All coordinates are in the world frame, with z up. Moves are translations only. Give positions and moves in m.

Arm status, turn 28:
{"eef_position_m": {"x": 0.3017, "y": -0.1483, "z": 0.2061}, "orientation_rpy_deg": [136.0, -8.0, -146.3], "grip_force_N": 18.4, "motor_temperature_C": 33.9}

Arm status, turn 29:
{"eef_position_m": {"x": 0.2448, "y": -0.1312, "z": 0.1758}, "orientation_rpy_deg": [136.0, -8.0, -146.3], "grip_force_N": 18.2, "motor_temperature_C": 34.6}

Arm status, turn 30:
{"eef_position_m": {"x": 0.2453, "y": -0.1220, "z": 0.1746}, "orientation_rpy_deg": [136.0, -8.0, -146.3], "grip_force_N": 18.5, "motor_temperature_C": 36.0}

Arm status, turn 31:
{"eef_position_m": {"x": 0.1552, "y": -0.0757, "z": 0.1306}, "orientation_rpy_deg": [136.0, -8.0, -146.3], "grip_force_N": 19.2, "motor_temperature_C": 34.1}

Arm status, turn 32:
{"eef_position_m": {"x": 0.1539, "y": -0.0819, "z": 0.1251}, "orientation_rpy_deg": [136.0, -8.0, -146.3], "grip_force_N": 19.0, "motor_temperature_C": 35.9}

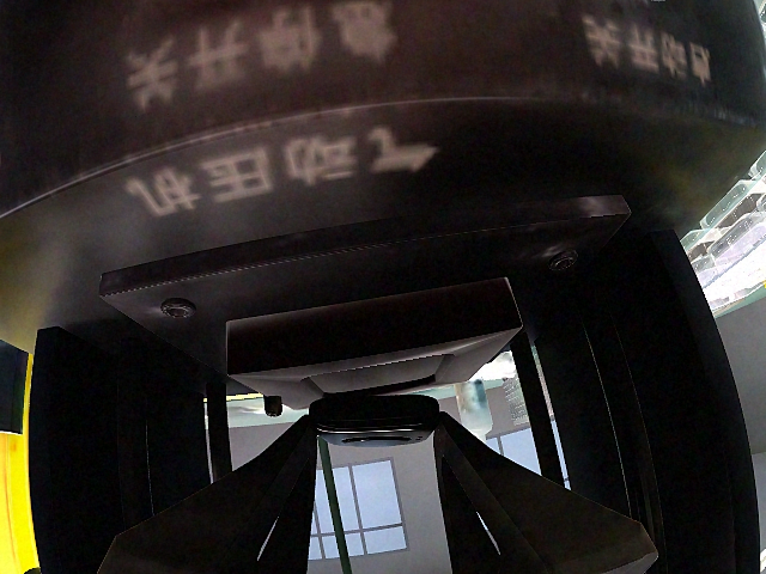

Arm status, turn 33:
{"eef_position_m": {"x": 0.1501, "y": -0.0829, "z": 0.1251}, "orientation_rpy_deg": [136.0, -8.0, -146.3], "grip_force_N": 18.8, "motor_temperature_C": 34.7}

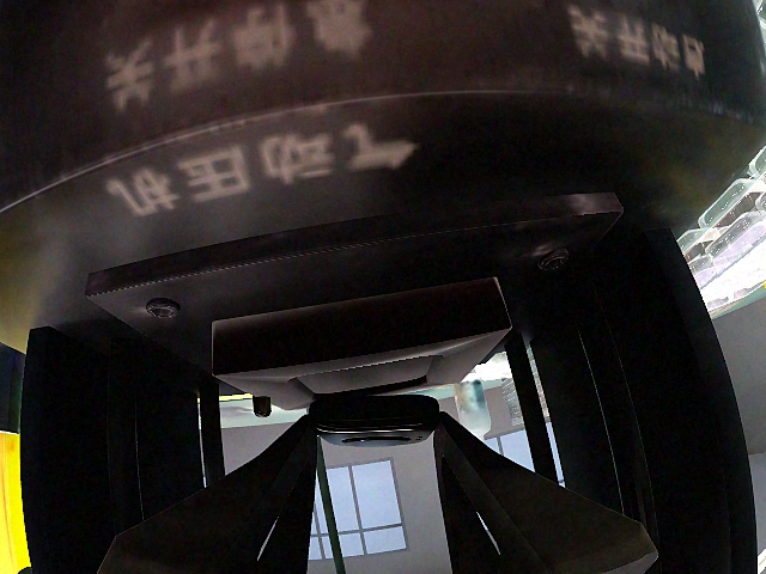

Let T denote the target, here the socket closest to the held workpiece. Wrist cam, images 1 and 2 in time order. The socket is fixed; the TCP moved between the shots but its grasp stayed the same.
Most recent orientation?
[136.0, -8.0, -146.3]

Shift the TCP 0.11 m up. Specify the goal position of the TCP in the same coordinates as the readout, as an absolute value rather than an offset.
{"x": 0.1501, "y": -0.0829, "z": 0.2351}

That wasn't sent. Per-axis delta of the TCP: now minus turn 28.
{"x": -0.1516, "y": 0.0654, "z": -0.0810}

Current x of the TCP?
0.1501
